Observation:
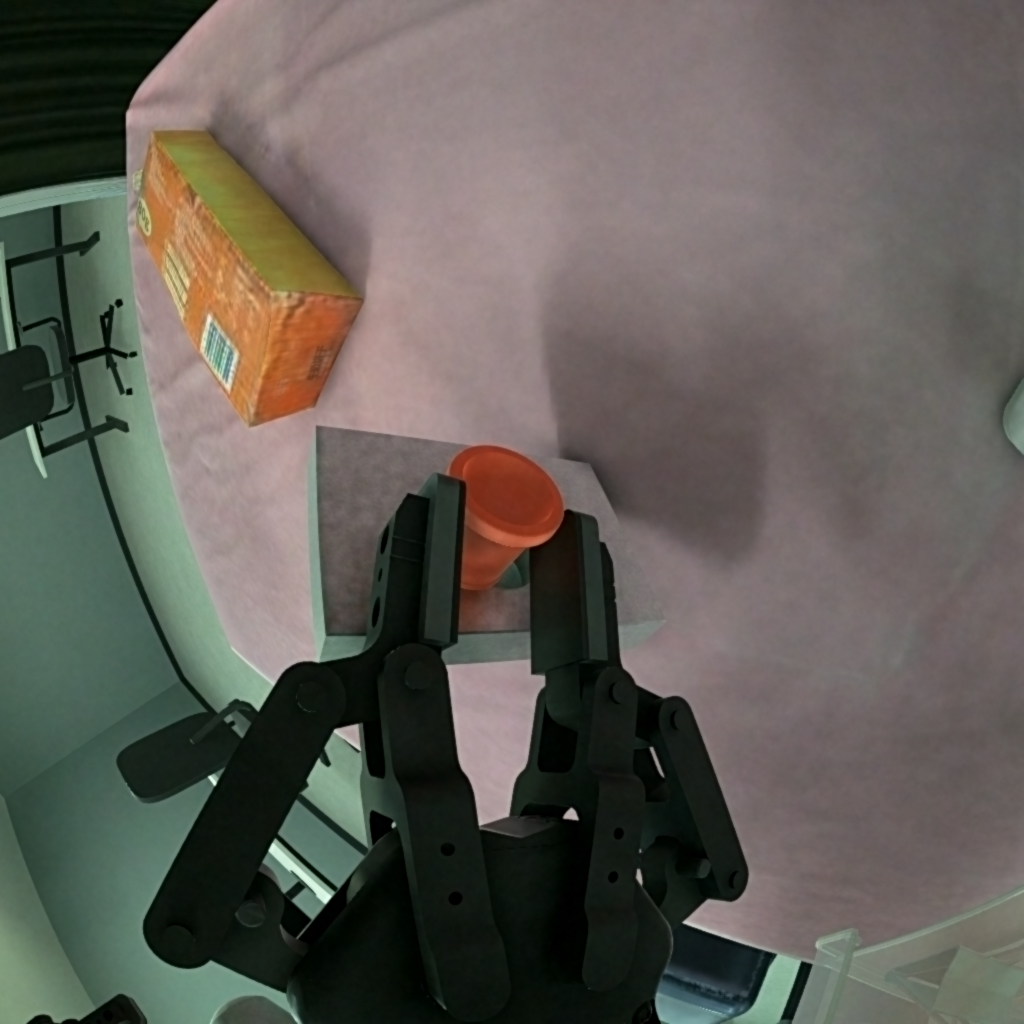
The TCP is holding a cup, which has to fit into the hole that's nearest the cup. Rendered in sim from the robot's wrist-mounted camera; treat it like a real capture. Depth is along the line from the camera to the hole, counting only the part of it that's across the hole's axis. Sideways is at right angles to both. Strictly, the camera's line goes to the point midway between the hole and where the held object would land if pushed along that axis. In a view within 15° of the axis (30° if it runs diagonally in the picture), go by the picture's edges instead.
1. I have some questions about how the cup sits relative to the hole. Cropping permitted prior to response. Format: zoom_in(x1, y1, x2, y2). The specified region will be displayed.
zoom_in(330, 480, 580, 730)
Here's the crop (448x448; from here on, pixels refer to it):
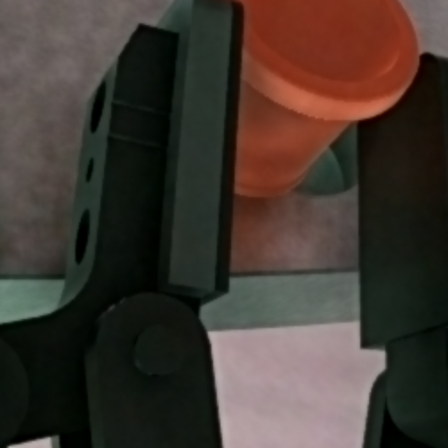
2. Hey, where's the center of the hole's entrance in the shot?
[299, 126]
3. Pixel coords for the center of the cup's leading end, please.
[245, 141]
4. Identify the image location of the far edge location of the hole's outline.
[326, 80]
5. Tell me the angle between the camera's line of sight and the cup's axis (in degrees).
42°
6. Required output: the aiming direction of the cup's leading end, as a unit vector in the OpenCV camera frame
[-0.40, 0.64, 0.65]
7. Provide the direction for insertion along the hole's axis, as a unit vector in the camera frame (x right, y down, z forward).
[-0.41, 0.65, 0.64]
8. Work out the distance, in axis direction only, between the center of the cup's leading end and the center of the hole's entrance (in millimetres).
1.9 mm
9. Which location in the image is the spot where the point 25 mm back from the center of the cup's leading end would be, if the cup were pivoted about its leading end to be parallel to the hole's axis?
[309, 33]
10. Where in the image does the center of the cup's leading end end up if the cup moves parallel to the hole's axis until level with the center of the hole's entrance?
[241, 148]
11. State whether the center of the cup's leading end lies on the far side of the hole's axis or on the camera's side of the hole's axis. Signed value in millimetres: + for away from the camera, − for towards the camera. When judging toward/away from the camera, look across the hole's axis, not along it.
-11.0
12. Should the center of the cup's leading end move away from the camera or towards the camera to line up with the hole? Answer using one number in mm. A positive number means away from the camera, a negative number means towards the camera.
11.0
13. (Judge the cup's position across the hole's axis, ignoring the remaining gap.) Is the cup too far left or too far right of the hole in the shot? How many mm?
Left, 6.1 mm
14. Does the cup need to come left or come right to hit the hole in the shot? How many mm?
Right, 6.1 mm
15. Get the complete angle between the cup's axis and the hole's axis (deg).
1°
